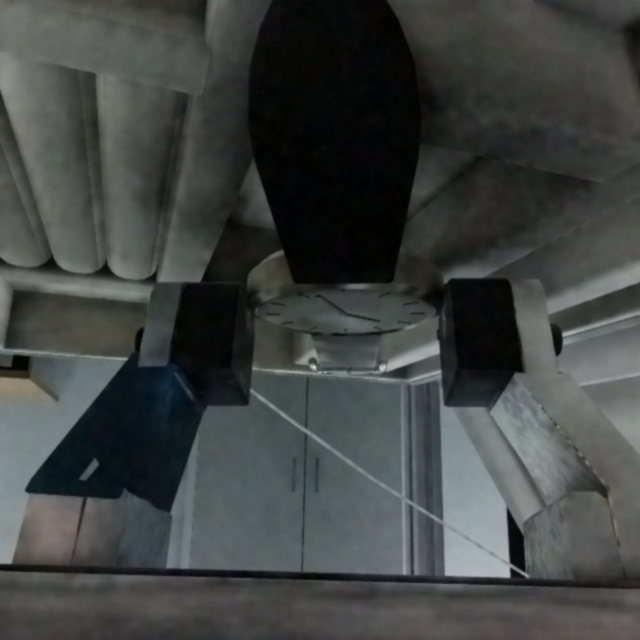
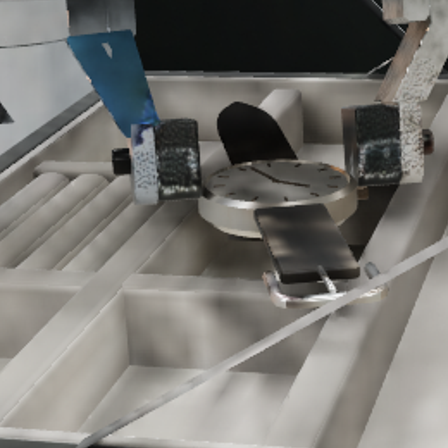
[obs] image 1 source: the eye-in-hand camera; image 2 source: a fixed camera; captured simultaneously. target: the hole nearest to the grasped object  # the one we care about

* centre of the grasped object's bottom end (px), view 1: (344, 273)
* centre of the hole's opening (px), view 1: (347, 250)
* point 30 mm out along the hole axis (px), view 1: (345, 423)
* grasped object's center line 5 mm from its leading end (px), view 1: (344, 299)
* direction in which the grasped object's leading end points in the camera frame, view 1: [0.01, -0.97, 0.25]
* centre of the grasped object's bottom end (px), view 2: (278, 215)
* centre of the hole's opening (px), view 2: (278, 222)
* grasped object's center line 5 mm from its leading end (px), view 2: (277, 193)
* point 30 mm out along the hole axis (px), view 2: (272, 90)
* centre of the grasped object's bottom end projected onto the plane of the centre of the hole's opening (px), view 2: (278, 227)
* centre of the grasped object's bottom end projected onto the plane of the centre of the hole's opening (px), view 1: (345, 257)
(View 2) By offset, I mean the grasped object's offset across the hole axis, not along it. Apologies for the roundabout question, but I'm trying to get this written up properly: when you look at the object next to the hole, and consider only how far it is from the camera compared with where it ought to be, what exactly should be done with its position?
Move it farther from the camera
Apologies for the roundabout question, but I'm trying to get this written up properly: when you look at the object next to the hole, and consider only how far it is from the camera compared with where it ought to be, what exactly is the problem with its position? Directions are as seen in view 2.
It's too close to the camera
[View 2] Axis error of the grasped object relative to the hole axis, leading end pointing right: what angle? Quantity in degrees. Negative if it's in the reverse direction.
-1
